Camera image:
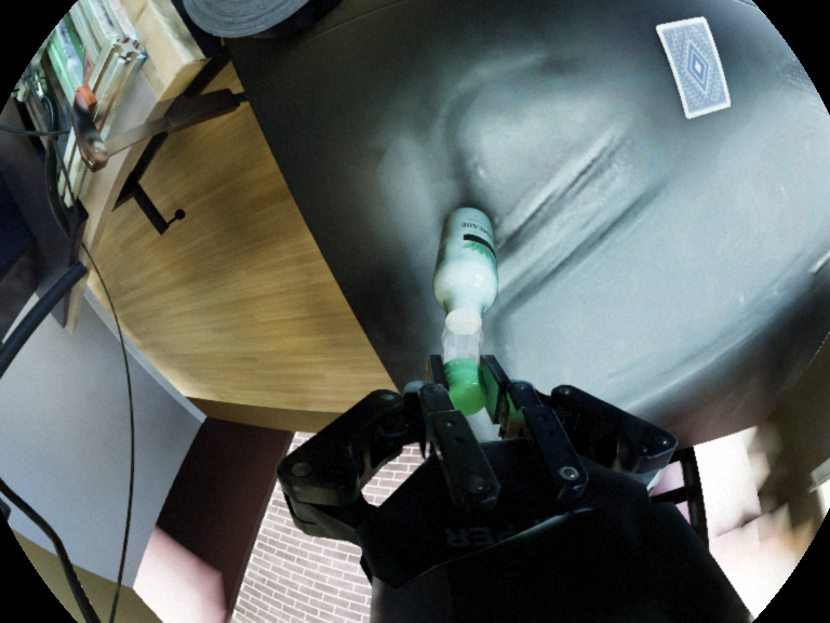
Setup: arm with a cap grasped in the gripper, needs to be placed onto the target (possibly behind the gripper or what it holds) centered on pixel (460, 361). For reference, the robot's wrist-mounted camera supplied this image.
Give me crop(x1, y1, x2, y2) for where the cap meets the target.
crop(410, 330, 520, 440)
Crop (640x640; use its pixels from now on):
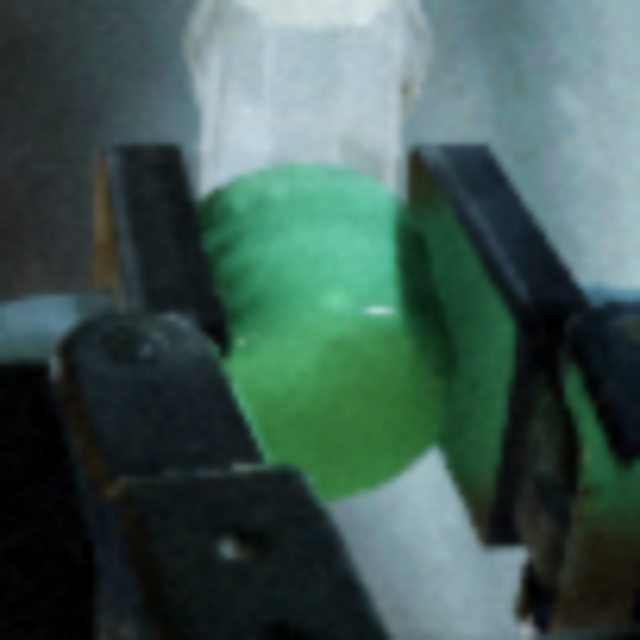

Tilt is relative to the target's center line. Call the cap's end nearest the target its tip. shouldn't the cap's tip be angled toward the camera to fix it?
yes

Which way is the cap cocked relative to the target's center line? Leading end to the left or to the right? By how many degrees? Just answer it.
Left, 12°

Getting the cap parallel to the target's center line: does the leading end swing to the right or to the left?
Right

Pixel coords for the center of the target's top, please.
(298, 180)

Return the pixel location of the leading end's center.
(288, 268)

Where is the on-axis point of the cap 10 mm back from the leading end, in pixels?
(306, 339)

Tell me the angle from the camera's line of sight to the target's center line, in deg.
51°

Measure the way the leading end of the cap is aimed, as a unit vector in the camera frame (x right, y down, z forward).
[-0.04, -0.47, 0.88]

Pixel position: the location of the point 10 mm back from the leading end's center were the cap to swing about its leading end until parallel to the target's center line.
(281, 357)

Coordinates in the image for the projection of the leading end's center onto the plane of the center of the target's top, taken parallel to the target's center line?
(295, 178)

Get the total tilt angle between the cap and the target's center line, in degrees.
19°
